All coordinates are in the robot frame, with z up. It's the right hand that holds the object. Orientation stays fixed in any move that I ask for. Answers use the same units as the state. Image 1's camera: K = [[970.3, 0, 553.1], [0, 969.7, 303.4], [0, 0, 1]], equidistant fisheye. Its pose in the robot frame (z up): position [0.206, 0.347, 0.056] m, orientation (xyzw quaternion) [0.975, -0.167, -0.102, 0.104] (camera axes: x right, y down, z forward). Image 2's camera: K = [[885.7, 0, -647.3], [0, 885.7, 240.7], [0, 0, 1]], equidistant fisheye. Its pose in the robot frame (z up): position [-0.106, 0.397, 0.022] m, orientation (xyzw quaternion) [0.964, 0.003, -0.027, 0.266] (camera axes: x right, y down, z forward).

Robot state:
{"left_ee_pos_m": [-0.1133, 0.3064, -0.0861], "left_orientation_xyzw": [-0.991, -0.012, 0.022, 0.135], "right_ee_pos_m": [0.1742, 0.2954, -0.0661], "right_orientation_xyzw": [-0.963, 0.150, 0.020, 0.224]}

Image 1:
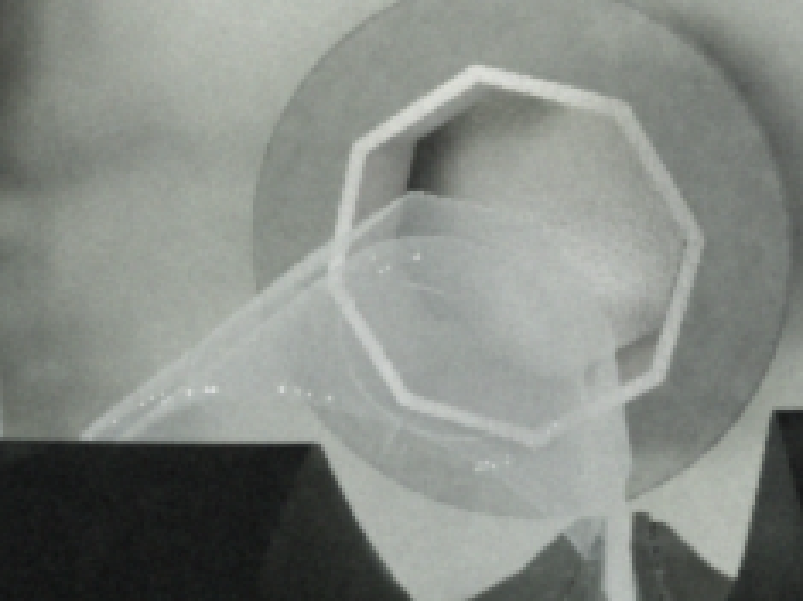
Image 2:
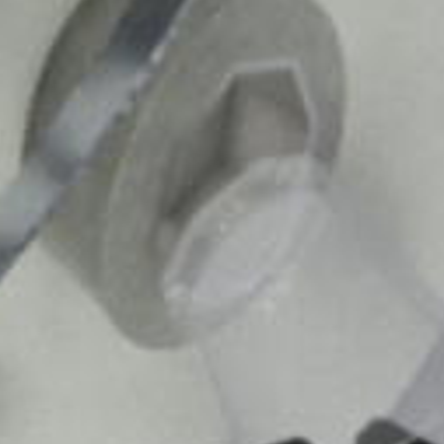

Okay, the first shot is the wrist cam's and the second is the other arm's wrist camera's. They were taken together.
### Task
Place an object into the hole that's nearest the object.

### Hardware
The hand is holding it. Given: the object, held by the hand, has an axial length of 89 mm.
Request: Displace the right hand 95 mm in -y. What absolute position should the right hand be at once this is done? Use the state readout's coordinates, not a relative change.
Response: [0.1742, 0.2004, -0.0661]
